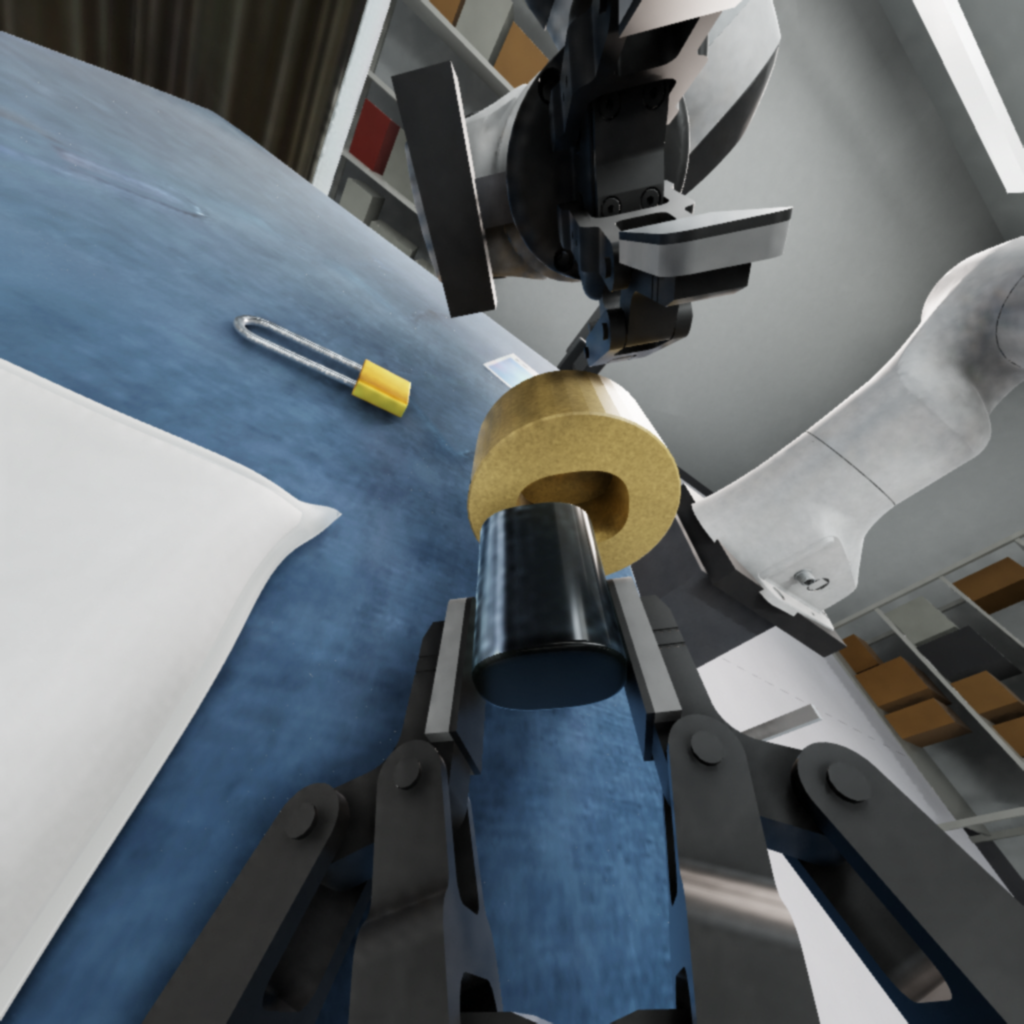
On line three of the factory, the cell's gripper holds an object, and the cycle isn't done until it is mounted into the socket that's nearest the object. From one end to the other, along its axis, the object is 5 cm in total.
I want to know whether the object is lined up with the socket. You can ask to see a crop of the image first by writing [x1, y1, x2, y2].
[340, 350, 710, 720]
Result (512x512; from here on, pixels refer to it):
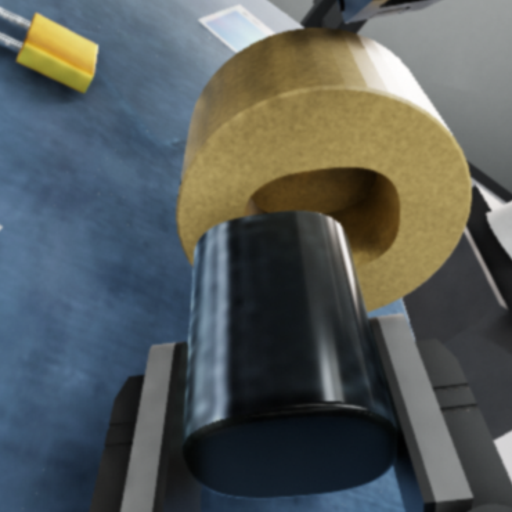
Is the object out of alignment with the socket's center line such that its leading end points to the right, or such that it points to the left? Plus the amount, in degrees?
Left, 1 deg
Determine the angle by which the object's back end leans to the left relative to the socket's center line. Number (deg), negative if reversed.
-1
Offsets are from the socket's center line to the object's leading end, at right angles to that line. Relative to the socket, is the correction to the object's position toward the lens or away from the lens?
Toward the lens
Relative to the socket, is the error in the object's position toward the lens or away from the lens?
Away from the lens
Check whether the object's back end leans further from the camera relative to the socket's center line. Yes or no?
Yes
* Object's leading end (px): [272, 261]
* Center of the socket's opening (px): [321, 224]
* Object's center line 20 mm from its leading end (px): [278, 326]
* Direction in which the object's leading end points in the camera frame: [-0.02, -0.64, 0.77]
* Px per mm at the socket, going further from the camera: 3.0
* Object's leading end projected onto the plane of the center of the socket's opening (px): [270, 235]
